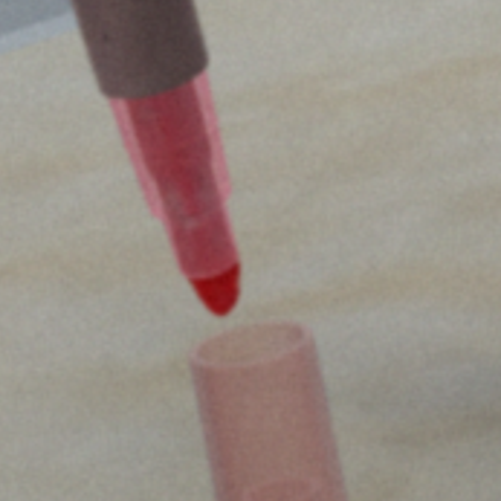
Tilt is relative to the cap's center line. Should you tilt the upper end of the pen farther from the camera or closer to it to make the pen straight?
farther
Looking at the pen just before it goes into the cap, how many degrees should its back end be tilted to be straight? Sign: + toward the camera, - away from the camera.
-6°
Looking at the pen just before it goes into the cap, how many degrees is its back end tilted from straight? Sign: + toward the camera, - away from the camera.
+6°
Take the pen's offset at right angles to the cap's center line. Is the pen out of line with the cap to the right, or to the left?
left
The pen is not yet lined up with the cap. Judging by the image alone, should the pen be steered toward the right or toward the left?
Toward the right
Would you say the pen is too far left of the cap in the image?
Yes
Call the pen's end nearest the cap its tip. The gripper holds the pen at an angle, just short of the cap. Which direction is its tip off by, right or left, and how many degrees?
Right, 4 degrees
